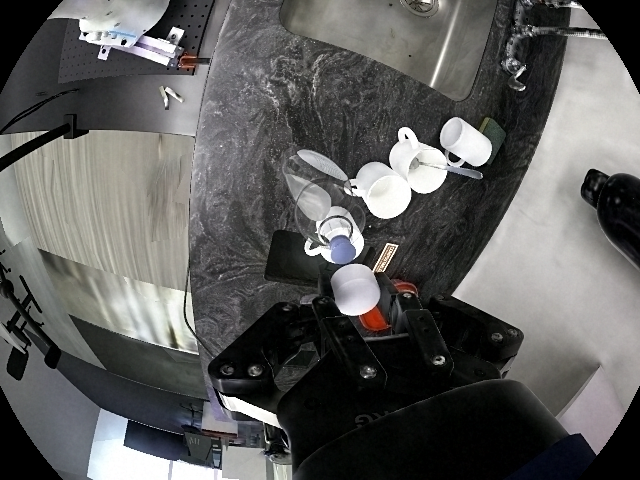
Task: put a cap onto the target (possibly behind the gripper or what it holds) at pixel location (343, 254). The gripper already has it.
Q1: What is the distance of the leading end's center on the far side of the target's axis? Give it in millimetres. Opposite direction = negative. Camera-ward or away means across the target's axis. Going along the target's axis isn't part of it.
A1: 4

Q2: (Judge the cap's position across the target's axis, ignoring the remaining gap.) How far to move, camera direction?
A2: 4 mm toward the camera.

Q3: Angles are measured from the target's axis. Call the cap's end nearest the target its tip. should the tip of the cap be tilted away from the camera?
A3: no

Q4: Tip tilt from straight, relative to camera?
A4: 7° away from the camera.

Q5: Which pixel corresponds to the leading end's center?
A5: (352, 282)

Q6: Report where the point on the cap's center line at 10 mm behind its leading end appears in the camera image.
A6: (355, 291)

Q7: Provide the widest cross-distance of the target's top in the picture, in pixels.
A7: 26

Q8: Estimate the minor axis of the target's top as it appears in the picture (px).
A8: 20

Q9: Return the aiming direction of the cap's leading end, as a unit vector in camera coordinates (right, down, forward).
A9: [-0.08, -0.46, 0.89]

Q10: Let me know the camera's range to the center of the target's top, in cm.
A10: 18.8 cm

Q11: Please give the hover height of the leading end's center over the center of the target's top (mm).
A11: 28

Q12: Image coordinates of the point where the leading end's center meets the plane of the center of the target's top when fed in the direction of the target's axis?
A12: (344, 258)

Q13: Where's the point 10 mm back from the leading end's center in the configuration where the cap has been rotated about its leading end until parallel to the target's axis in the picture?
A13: (355, 292)

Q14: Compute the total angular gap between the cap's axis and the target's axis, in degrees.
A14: 7
